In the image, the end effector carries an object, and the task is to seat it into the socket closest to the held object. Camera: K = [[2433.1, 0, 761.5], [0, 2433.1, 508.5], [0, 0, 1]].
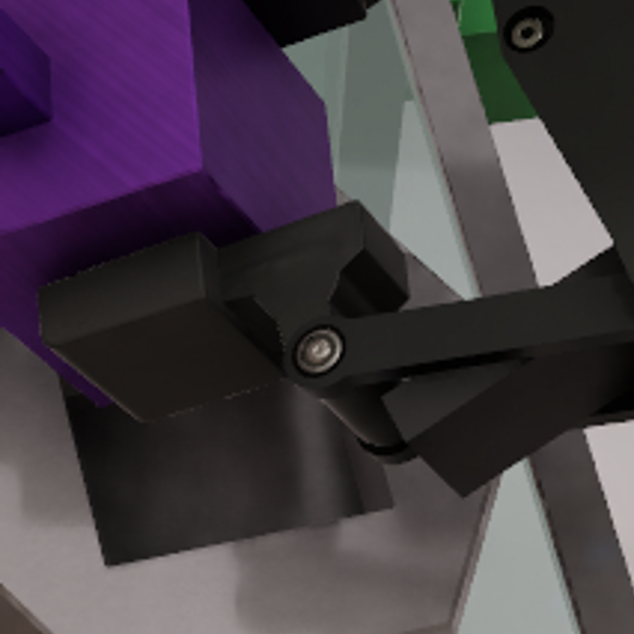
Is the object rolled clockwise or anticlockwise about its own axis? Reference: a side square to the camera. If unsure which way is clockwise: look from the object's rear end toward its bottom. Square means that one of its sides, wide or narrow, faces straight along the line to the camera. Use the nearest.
clockwise
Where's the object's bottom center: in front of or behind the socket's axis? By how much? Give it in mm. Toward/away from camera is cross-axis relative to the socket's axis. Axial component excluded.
behind, 14 mm
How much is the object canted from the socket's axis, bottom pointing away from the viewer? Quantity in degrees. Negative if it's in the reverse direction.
1
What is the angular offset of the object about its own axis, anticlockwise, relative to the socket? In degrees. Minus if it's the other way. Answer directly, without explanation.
-9
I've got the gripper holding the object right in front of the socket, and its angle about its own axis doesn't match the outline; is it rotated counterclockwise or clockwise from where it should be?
It's rotated 9° clockwise from where it should be.
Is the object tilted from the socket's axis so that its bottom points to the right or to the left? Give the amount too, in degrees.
right, 27°
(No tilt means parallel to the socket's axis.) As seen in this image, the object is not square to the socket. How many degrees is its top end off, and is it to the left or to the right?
27 degrees, to the left
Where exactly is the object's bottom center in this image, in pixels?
x=214, y=253
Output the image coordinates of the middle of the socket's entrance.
x=219, y=412
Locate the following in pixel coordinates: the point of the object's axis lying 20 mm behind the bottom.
x=123, y=161
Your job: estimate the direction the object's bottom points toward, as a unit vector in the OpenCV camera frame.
[0.27, 0.39, 0.88]
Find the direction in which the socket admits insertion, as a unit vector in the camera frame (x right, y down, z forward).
[-0.20, 0.45, 0.87]
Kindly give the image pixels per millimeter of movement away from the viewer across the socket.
7.8
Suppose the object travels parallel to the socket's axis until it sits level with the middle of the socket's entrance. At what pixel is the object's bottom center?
x=214, y=308
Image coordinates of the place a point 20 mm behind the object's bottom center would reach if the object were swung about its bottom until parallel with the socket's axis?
x=214, y=148
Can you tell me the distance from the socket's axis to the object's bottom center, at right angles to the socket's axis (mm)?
14 mm
